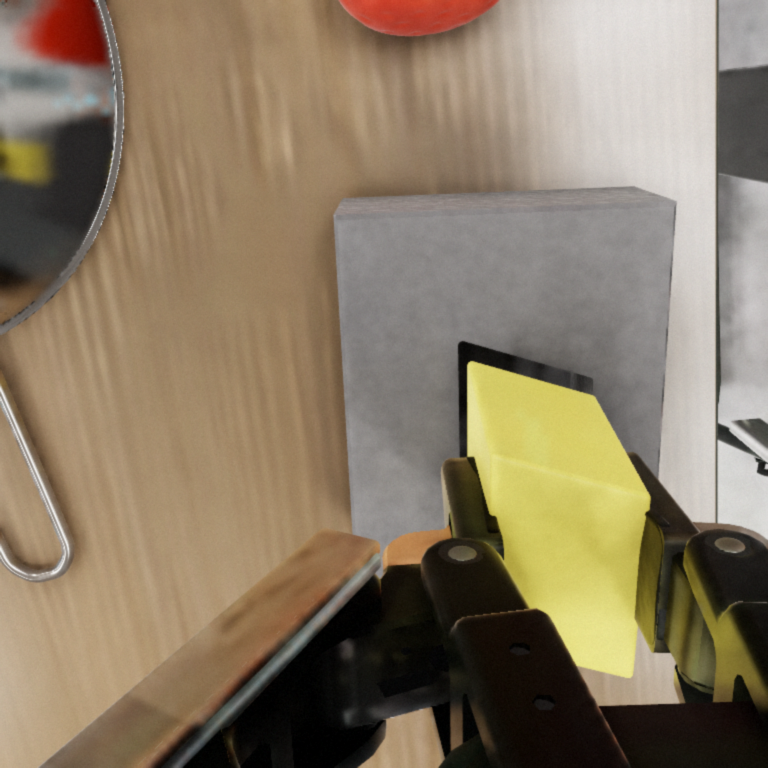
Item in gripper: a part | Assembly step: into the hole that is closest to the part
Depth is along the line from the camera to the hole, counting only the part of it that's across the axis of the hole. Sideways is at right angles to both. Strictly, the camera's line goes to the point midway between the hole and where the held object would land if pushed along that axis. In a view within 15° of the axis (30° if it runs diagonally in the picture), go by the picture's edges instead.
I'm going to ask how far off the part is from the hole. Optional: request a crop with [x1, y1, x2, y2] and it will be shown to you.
[250, 230, 630, 610]
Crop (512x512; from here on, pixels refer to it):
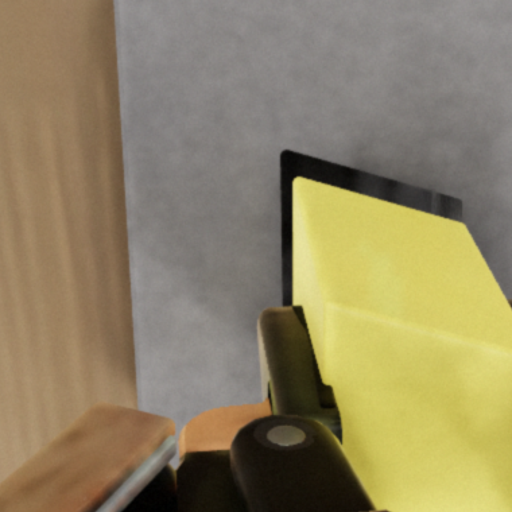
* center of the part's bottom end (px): (375, 310)
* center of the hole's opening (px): (370, 293)
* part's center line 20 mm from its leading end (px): (398, 378)
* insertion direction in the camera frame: [0.01, -0.31, 0.95]
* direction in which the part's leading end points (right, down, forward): [0.00, -0.40, 0.91]

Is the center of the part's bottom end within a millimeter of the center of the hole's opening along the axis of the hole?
no
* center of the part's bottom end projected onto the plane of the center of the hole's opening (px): (368, 291)

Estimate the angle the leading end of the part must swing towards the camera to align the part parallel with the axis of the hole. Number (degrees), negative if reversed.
-5
